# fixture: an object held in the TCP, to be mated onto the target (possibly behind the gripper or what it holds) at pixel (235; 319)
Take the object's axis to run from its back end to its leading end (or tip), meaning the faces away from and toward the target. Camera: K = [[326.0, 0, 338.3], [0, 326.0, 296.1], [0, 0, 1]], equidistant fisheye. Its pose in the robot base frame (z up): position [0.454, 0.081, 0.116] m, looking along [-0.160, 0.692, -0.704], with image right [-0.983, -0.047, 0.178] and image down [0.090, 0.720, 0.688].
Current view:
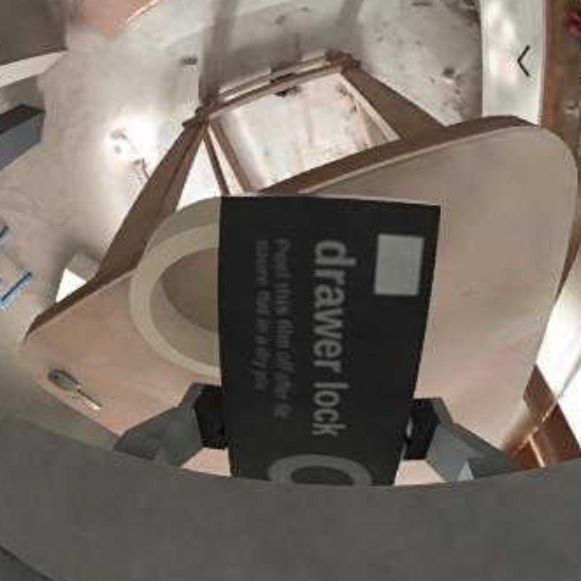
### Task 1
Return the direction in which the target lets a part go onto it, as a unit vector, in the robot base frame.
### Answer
[0.00, 0.00, -1.00]
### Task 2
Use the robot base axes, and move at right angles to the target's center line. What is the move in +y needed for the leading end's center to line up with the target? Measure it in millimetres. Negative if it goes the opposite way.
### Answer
-10.3
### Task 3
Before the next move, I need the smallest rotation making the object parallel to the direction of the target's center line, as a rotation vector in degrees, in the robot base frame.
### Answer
[-23, -9, 0]
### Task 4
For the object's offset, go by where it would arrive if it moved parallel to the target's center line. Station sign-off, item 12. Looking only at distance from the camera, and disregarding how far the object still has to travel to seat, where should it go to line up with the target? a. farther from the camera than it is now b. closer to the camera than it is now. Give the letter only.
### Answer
b
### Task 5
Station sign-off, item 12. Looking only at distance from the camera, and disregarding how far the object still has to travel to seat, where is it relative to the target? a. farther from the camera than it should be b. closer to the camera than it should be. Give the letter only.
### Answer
a
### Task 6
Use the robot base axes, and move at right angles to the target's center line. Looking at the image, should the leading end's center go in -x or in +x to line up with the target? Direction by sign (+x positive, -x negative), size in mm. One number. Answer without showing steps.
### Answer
27.4
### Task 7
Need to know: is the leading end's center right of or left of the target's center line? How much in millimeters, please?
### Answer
right, 28.2 mm
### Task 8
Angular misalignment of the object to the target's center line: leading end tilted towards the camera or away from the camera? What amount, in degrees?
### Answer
away, 23°
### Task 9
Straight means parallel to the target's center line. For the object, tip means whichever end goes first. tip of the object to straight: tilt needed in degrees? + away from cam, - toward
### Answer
-23°
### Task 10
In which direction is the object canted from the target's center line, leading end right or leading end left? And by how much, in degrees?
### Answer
right, 10°
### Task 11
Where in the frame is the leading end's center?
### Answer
[311, 399]
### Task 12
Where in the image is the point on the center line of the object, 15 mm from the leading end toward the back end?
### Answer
[309, 426]
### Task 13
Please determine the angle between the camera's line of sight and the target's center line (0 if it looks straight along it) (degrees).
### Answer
48°
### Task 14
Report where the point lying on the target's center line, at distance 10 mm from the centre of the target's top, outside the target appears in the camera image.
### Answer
[234, 338]
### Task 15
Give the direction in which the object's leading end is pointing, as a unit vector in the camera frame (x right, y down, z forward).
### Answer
[-0.03, -0.35, 0.94]
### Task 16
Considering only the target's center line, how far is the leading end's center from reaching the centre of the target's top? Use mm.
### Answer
34.9 mm
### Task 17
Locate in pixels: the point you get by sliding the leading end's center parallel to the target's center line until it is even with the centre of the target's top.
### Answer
[301, 329]
